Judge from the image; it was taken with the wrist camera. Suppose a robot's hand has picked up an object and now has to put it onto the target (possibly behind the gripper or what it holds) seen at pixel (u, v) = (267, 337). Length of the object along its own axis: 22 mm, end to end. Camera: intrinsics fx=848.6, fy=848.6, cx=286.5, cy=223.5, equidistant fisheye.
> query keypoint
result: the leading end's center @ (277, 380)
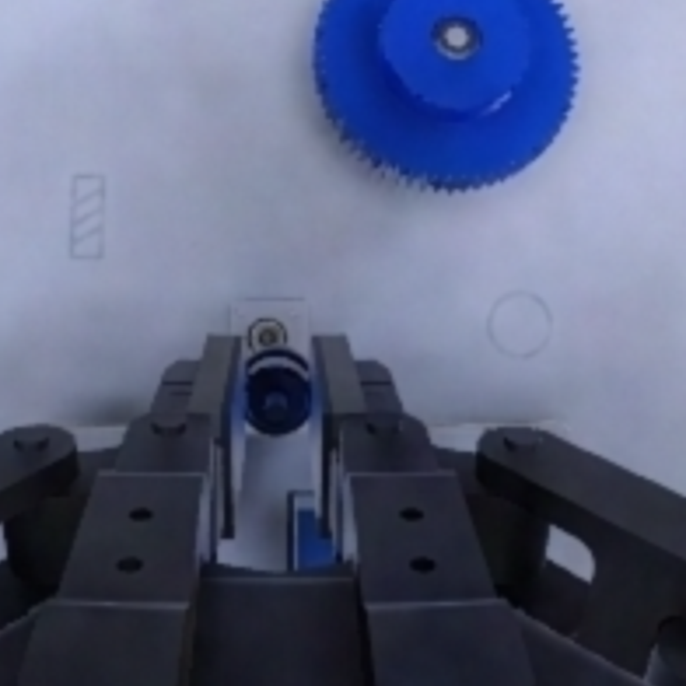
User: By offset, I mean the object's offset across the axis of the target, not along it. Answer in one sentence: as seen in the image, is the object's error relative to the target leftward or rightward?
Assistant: Its error is rightward.

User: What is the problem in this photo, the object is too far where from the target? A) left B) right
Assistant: B
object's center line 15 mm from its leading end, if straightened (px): (275, 382)
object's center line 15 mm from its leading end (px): (276, 401)

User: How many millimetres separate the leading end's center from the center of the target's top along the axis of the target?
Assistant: Can't tell exactly when looking along the axis: about 0 to 6 mm. A look from the side would help.

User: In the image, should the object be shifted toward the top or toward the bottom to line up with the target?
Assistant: Toward the top
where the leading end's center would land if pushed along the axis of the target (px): (277, 379)
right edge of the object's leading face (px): (314, 379)

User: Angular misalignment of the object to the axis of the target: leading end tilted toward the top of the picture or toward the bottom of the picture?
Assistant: up

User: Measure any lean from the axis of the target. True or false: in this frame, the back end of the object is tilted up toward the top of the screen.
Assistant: False
